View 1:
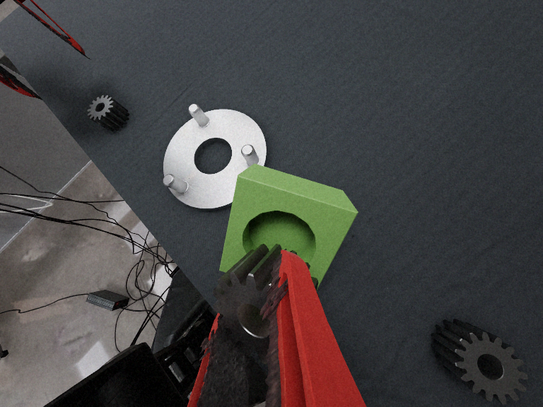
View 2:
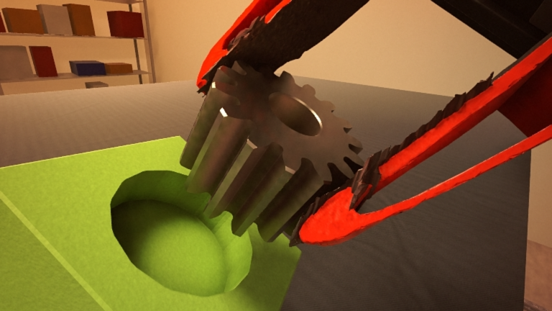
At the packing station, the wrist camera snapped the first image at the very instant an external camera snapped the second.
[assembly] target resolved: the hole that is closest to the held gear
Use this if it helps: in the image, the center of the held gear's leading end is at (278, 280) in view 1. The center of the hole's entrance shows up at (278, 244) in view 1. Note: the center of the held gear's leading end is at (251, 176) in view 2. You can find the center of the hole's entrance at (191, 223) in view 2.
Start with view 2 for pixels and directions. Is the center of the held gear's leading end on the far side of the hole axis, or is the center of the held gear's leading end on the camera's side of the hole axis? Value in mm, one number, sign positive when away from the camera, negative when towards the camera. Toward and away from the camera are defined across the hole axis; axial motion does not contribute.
3.6

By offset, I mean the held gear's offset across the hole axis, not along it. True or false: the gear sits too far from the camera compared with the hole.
True

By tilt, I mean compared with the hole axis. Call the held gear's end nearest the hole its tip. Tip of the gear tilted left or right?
Right

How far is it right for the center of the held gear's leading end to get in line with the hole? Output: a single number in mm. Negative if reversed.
-5.0

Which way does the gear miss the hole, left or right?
right

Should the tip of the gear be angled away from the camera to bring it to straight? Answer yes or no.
no
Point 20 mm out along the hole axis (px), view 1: (273, 266)
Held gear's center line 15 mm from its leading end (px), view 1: (265, 301)
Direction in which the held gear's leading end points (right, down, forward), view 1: [0.43, -0.24, 0.87]
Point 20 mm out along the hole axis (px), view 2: (227, 179)
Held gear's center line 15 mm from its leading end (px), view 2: (275, 142)
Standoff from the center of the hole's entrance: 23.9 mm
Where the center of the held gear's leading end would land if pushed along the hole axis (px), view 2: (208, 227)
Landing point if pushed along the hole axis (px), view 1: (282, 251)
